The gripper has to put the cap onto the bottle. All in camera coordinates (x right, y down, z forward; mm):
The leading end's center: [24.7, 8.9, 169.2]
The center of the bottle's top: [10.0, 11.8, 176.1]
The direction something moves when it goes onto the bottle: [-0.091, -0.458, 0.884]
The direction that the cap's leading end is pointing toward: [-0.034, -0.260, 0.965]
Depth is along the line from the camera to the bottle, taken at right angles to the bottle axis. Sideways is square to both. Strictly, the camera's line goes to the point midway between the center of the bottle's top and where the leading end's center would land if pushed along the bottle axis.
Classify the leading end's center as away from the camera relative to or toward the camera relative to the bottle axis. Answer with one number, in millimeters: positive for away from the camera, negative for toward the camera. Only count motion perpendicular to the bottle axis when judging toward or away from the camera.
-0.7
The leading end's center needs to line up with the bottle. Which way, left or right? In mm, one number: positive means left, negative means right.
+15.3
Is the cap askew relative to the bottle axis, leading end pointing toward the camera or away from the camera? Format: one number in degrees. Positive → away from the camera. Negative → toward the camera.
+13
